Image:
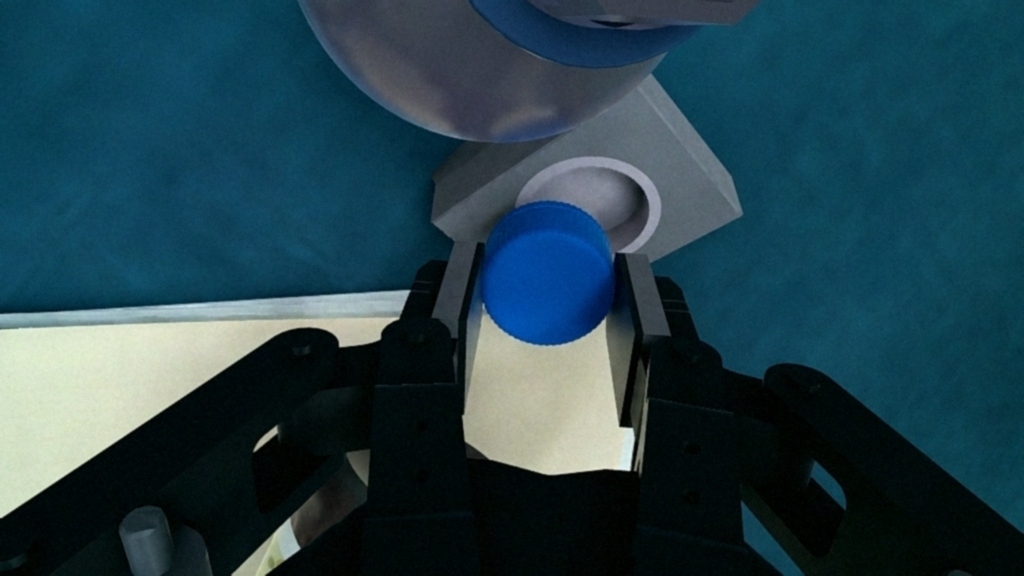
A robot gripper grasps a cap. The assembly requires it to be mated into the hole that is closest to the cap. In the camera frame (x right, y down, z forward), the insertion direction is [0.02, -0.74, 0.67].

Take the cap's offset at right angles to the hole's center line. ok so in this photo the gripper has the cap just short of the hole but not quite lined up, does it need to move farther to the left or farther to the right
farther to the right

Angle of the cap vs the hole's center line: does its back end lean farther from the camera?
no

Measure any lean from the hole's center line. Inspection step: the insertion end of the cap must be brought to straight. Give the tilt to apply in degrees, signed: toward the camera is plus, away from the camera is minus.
18°
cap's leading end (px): (547, 258)
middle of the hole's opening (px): (587, 215)
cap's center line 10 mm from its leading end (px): (547, 278)
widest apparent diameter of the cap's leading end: 127 px
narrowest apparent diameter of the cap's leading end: 112 px
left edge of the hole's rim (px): (525, 219)
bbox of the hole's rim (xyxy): [525, 166, 649, 258]
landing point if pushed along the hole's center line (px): (546, 217)
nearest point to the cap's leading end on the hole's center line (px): (590, 257)
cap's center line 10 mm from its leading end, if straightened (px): (548, 288)
